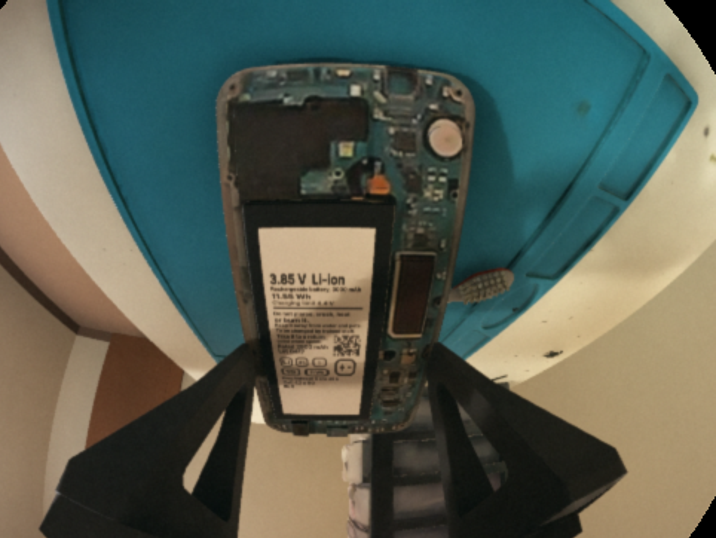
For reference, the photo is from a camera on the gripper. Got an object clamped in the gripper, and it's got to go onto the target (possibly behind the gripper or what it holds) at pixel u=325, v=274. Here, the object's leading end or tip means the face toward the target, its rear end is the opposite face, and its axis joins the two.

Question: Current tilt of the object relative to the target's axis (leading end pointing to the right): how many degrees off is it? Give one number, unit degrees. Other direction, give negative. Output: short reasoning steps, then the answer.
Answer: Leading end at [343, 305]
10 mm back along its center line: [344, 324]
If it were straight, that would be at [342, 334]
The difference has a component of 0.6 px to the right
At about 3.31 px/mm, that's 0.6 / 3.31 = 0.2 mm
Its rear end leans asin(0.2 / 10) = 1° that way, so its leading end points to the left
So: -1

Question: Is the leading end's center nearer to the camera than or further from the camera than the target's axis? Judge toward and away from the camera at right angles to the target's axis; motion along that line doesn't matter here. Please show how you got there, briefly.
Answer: Leading end at [343, 305], target at [325, 274]
Gap along the axis ≈ 37.0 mm
Pushed straight on, it lands at [344, 224]
Its miss has a component of 50.0 px nearer to the camera
Scale that way ≈ 1.45 px/mm
Offset = 50.0 / 1.45 = 34.5 mm
So: Nearer

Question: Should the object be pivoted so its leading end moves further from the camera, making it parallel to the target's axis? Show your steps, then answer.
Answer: If it were straight, the object would be seen about 61° from end-on
It's seen about 33° from end-on
Its rear end leans 61 - 33 = 28° nearer to the camera, so its leading end points further from the camera
So: No

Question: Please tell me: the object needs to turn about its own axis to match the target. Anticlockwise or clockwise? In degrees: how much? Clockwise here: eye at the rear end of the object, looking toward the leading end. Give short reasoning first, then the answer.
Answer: Across its leading end, its midline runs from [239, 304] to [444, 305]
Matched to the target, that would run from [238, 295] to [442, 314]
So it's rolled about 6° anticlockwise
So: Clockwise, 6°

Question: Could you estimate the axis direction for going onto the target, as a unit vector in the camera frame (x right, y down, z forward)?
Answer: [0.03, -0.83, 0.55]

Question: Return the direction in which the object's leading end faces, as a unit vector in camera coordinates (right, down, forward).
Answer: [-0.01, -0.48, 0.87]

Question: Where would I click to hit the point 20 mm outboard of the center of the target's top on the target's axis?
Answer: [323, 310]

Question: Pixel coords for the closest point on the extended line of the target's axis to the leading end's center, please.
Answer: [321, 344]
